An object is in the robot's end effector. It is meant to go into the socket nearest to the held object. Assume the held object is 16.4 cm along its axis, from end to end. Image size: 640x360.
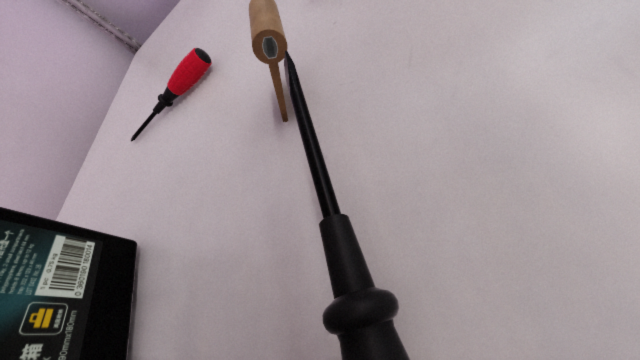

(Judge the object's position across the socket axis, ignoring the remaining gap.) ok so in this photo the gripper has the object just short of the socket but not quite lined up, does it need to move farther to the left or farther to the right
farther to the left
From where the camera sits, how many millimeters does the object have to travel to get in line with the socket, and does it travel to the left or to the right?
5.4 mm, to the left
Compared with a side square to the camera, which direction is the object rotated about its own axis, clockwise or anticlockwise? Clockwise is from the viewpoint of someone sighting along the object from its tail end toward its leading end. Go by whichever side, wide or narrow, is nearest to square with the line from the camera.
Clockwise
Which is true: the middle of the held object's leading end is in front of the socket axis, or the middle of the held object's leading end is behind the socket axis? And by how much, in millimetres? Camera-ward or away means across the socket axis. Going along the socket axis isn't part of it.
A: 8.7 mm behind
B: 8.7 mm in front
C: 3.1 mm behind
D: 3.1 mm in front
B
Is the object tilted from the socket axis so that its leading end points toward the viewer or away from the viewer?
Toward
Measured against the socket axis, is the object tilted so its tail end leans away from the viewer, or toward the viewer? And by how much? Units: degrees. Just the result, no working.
6.3 deg away
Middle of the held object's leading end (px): (285, 56)
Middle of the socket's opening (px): (270, 47)
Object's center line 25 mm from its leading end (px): (298, 102)
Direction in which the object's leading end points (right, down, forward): [-0.24, -0.83, 0.50]
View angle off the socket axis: 25.3 deg
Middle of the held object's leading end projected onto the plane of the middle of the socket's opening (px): (277, 25)
